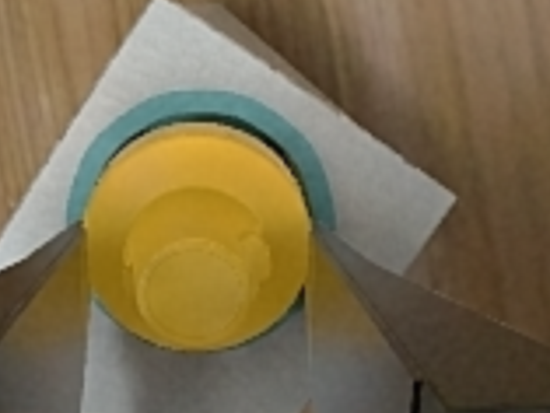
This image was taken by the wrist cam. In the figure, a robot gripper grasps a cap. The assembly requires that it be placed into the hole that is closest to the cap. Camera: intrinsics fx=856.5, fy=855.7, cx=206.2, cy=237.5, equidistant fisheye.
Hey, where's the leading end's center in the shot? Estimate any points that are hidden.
(196, 229)
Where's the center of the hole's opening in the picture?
(200, 224)
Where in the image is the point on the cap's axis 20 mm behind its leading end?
(195, 269)
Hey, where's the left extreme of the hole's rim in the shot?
(88, 225)
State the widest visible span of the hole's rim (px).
225 px
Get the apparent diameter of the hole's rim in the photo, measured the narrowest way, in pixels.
218 px
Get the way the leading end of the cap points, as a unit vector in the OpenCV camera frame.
[0.00, -0.33, 0.94]
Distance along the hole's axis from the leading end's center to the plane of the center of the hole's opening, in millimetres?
Unclear from nearly end-on: about 0 to 10 mm. A look from the side would help.
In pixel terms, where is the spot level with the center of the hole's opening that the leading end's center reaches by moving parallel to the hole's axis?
(196, 226)
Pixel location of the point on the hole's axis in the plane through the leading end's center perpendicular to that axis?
(200, 227)
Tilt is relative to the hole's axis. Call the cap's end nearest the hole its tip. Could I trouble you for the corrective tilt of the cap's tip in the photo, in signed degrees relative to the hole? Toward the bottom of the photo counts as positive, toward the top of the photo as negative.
+8°
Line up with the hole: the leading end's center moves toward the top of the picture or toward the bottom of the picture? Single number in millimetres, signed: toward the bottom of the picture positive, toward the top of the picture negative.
-0.4
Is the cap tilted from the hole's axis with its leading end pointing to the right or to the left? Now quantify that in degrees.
right, 1°
